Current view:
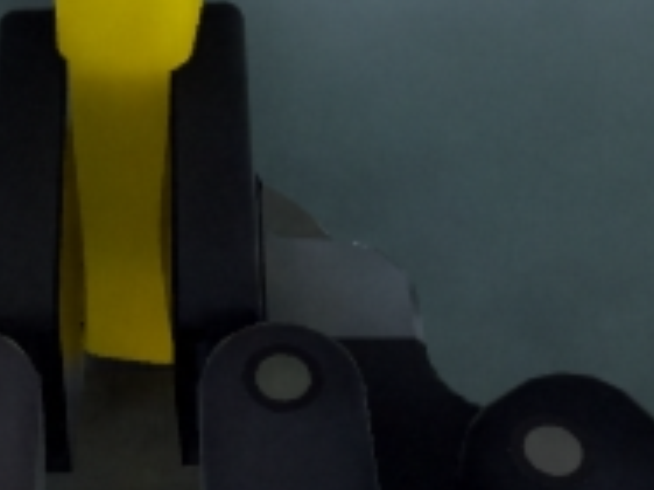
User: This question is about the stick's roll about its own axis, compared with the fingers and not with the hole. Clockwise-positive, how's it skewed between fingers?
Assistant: +10°
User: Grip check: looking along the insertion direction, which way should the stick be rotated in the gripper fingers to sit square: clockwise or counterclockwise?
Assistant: Counterclockwise
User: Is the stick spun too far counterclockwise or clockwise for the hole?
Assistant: Clockwise
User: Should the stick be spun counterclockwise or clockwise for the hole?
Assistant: Counterclockwise
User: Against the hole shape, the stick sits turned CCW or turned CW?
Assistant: CW
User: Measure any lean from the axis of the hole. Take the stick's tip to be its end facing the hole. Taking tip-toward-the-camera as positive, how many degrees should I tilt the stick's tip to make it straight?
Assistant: -6 degrees
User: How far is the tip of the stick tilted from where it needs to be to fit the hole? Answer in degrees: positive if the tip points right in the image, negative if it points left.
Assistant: -4°
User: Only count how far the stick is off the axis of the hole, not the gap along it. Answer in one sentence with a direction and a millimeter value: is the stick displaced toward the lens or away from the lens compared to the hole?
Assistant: It is displaced 3.7 mm toward the lens.
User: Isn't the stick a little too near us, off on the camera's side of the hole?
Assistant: Yes
